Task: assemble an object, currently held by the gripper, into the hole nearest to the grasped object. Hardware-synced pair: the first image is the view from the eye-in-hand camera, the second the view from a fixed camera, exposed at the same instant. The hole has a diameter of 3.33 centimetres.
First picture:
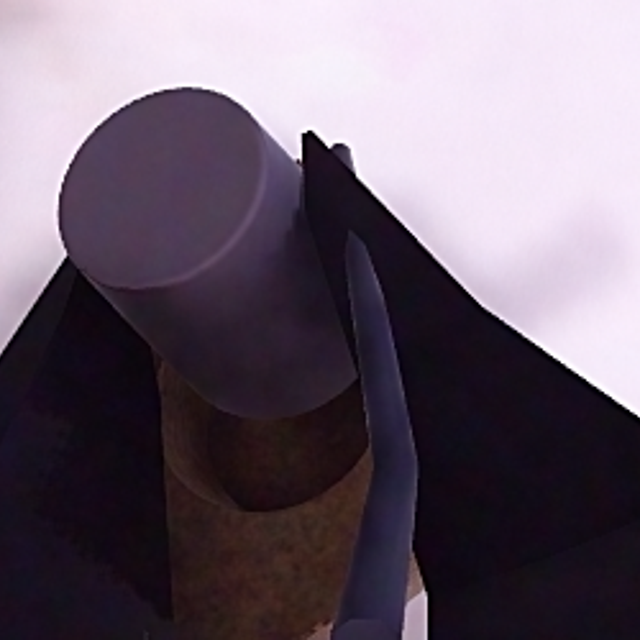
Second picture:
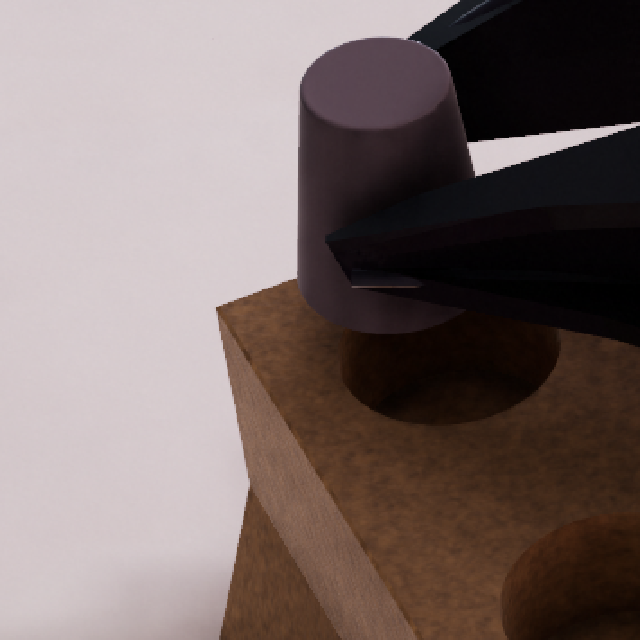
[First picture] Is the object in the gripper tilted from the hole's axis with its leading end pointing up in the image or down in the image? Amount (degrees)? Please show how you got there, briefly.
Leading end at [274, 307]
30 mm back along its center line: [176, 204]
If it were straight, that would be at [176, 197]
The difference has a component of 7.0 px down in the image
At about 8.85 px/mm, that's 7.0 / 8.85 = 0.8 mm
Its rear end leans asin(0.8 / 30) = 2° that way, so its leading end points up in the image
Final answer: Up, 2 degrees
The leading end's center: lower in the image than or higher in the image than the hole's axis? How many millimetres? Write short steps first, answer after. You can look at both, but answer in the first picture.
Leading end at [274, 307], hole at [263, 393]
Gap along the axis ≈ 10.7 mm
Pushed straight in, it lands at [299, 334]
Its miss has a component of 52.9 px up in the image
Scale that way ≈ 6.75 px/mm
Offset = 52.9 / 6.75 = 7.8 mm
Final answer: Higher, 7.8 mm
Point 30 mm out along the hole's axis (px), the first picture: [170, 318]
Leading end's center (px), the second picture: [395, 266]
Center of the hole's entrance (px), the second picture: [448, 347]
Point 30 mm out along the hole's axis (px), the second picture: [428, 192]
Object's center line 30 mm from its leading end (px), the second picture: [378, 108]
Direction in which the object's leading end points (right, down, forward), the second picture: [0.08, 0.71, 0.69]
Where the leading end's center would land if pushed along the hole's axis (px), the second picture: [403, 320]
